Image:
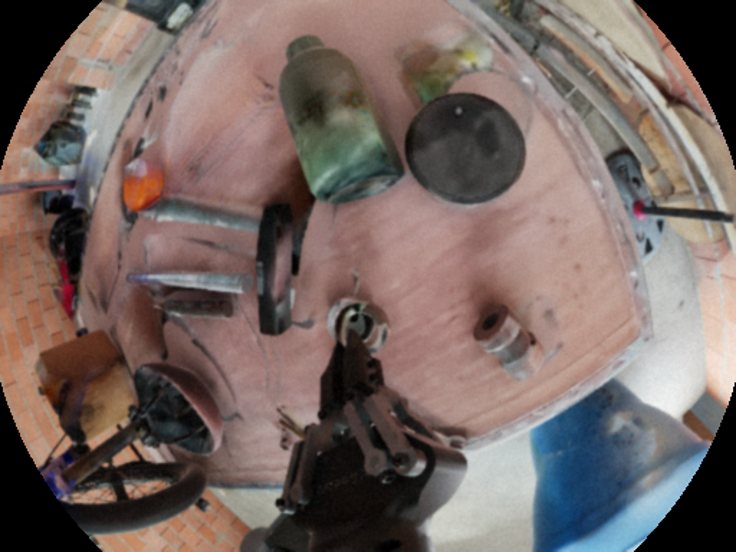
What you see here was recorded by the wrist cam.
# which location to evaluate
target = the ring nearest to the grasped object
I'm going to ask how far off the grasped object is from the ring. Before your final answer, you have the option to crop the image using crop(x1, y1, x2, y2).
crop(310, 240, 460, 390)
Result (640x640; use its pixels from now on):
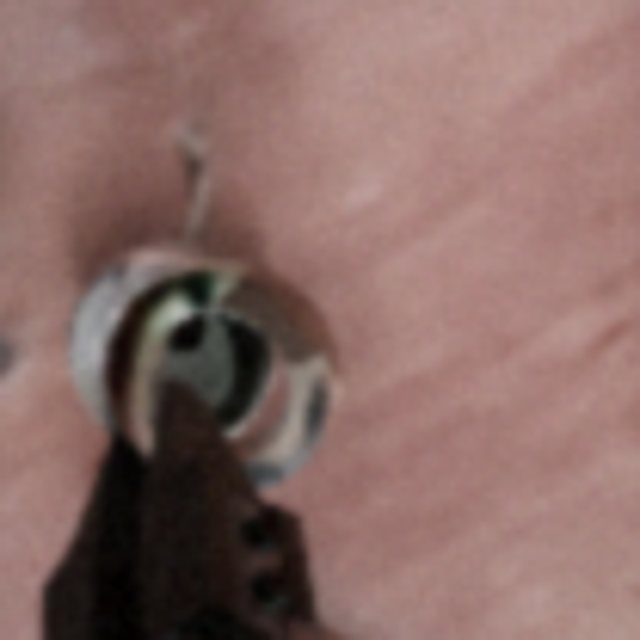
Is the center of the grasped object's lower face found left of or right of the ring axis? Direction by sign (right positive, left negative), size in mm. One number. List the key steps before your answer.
Leading end at [231, 369], ring at [163, 360]
Gap along the axis ≈ 5.5 mm
Pushed straight on, it lands at [240, 357]
Its miss has a component of 77.3 px right
Scale that way ≈ 5.54 px/mm
Offset = 77.3 / 5.54 = 14.0 mm
=> 14.0
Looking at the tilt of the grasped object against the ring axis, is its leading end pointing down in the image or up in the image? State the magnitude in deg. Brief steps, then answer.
Leading end at [231, 369]
10 mm back along its center line: [214, 386]
If it were straight, that would be at [214, 391]
The difference has a component of 5.1 px up in the image
At about 5.73 px/mm, that's 5.1 / 5.73 = 0.9 mm
Its back end leans asin(0.9 / 10) = 5° that way, so its leading end points down in the image
=> 5° down
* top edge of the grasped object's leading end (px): [234, 258]
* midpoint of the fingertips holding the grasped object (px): [150, 398]
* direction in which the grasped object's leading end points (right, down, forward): [0.27, -0.10, 0.96]
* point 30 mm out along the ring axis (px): [100, 429]
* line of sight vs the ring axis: 29°
